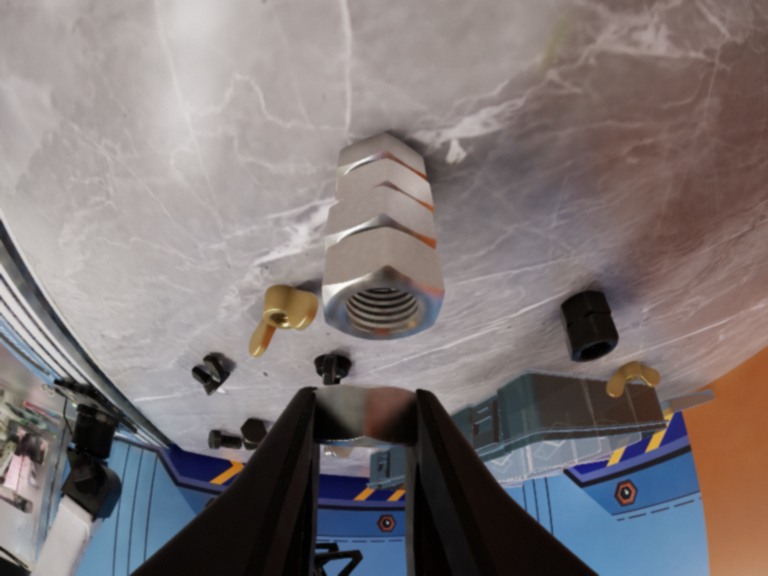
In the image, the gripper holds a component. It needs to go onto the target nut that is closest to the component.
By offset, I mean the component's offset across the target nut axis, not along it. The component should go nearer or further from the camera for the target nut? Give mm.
Nearer, 16.8 mm.
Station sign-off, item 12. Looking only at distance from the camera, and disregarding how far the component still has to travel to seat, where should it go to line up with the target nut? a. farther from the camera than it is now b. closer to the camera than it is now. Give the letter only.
b
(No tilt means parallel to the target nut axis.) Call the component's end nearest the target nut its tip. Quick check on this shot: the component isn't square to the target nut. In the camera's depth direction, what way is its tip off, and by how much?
Toward the camera, 10°
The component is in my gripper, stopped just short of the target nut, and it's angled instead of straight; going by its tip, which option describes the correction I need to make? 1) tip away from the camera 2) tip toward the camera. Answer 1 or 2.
1
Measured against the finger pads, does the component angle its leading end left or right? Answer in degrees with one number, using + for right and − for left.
0
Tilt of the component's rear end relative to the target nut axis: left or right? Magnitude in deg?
1° left
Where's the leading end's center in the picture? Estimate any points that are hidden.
(366, 393)
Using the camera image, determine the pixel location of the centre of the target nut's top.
(381, 314)
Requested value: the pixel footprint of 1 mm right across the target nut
5.1
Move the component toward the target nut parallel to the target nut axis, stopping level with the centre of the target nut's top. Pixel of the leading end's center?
(367, 352)
